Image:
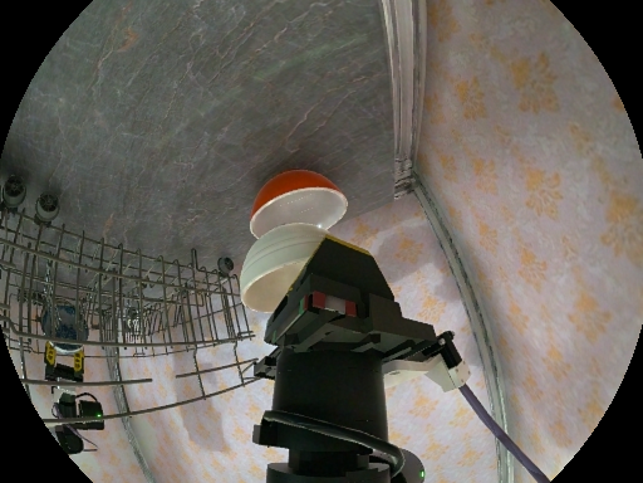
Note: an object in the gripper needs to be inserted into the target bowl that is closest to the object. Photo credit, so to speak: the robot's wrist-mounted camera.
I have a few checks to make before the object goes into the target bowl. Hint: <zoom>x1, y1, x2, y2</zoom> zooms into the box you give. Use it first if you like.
<zoom>200, 100, 440, 340</zoom>
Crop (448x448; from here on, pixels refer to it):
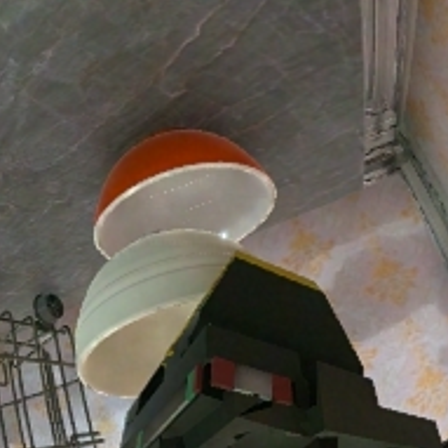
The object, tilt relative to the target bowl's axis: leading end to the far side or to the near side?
far side
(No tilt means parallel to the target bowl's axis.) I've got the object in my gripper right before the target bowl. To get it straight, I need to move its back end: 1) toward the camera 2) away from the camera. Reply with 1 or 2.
2
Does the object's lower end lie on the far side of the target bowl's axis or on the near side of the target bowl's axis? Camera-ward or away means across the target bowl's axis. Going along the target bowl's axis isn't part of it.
near side
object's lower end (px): [163, 257]
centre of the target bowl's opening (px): [187, 224]
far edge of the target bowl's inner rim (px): [194, 258]
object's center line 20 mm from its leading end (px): [170, 285]
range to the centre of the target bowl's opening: 26.7 cm
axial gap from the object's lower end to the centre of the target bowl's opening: 22.2 mm
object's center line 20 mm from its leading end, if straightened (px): [171, 288]
